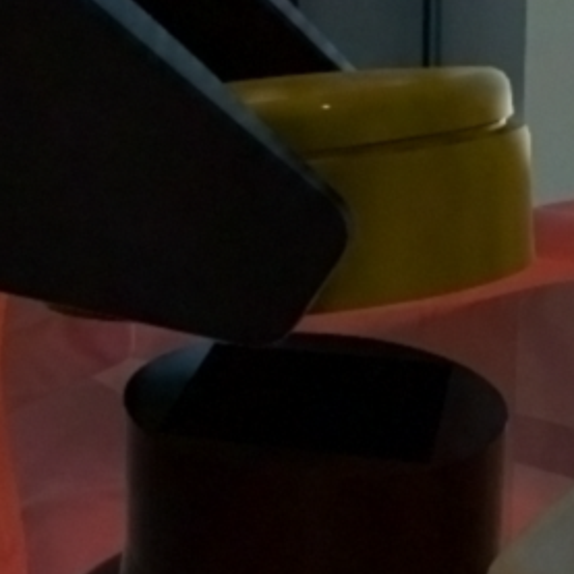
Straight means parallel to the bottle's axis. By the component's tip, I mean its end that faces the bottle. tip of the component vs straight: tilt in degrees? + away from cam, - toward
-9°
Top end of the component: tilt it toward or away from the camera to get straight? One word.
toward
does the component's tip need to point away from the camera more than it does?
yes
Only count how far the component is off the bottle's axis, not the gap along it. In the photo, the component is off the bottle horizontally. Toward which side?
The left side
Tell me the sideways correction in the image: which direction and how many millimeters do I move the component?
Right, 2.5 mm
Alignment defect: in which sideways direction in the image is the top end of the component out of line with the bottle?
Left
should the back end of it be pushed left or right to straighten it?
right
